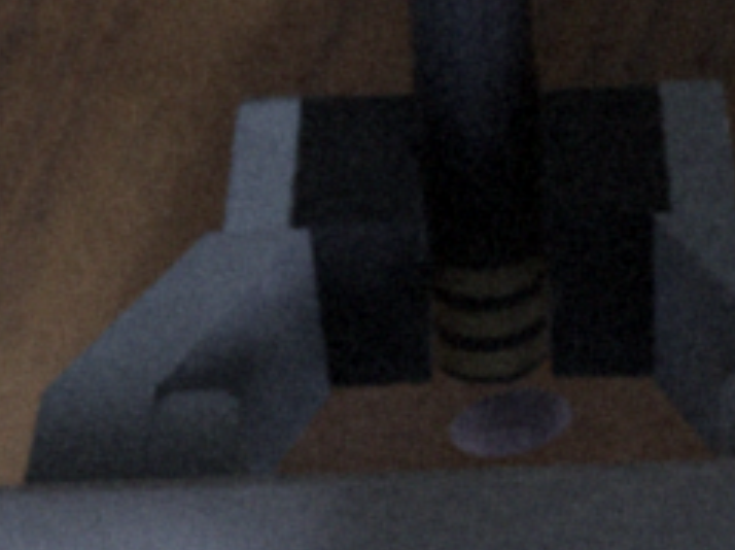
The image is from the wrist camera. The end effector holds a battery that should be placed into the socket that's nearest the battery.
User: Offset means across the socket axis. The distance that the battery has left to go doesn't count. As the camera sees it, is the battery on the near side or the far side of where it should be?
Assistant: the near side

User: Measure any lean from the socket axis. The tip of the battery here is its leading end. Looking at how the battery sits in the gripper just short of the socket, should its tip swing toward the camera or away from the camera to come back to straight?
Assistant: Its tip should swing 8° toward the camera.

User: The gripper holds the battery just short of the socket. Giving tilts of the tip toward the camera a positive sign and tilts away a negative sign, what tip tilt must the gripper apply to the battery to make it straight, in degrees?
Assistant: +8°

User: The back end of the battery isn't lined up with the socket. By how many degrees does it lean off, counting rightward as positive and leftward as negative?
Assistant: +7°

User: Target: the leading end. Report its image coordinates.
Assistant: x=491, y=360

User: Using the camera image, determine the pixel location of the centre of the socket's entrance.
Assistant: x=510, y=421

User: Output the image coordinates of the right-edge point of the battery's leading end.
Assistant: x=550, y=353

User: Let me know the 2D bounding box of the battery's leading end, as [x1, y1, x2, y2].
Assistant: [431, 325, 550, 397]

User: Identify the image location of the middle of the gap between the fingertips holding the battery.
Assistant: x=485, y=138

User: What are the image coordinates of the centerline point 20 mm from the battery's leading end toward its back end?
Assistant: x=479, y=162

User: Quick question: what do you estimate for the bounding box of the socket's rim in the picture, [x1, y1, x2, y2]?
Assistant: [450, 389, 571, 456]

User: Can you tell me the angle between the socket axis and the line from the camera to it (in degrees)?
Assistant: 60

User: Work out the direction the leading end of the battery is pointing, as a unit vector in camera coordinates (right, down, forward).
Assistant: [0.04, 0.87, 0.50]

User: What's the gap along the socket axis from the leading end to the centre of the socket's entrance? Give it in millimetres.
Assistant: 8.6 mm

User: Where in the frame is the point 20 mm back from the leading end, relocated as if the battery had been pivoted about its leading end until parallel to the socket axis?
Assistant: x=447, y=151

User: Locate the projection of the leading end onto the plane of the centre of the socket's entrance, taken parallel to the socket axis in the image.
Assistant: x=509, y=445
